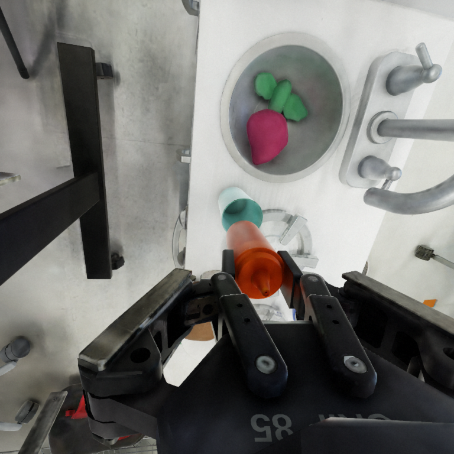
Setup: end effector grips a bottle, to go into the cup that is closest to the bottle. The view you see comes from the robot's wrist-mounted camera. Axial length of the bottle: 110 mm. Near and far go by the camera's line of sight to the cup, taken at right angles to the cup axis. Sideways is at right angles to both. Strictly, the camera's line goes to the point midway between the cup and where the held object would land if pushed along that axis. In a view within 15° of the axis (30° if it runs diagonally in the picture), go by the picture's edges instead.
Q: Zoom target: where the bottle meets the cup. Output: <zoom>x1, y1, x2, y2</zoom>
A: <zoom>130, 160, 330, 360</zoom>
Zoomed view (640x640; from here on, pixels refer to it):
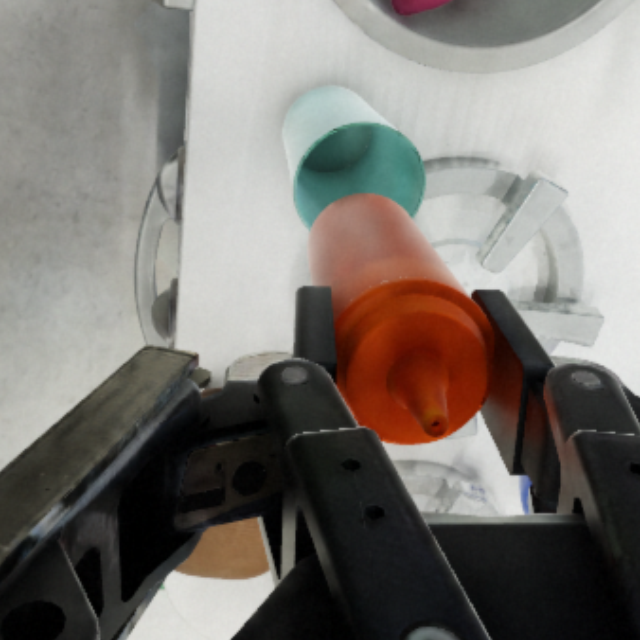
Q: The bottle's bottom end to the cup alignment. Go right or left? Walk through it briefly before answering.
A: Leading end at (362, 246), cup at (360, 187)
Gap along the axis ≈ 39.1 mm
Pushed straight in, it lands at (339, 197)
Its miss has a component of 23.1 px left
Scale that way ≈ 2.88 px/mm
Offset = 23.1 / 2.88 = 8.0 mm
Answer: right
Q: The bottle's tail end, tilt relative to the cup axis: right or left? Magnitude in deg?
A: 0 degrees
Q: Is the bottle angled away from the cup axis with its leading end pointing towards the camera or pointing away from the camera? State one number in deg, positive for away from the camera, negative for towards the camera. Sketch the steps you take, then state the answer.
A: Leading end at (362, 246)
50 mm back along its center line: (386, 304)
If it were straight, that would be at (404, 336)
The difference has a component of 34.4 px towards the camera
At about 3.47 px/mm, that's 34.4 / 3.47 = 9.9 mm
Its tail end leans asin(9.9 / 50) = 11° that way, so its leading end points away from the camera
Answer: 11
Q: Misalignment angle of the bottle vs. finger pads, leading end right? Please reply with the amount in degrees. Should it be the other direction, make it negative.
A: -1
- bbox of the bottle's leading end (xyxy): [306, 192, 417, 299]
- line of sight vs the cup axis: 25 degrees
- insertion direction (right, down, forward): [-0.14, -0.40, 0.91]
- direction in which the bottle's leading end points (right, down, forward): [-0.05, -0.23, 0.97]
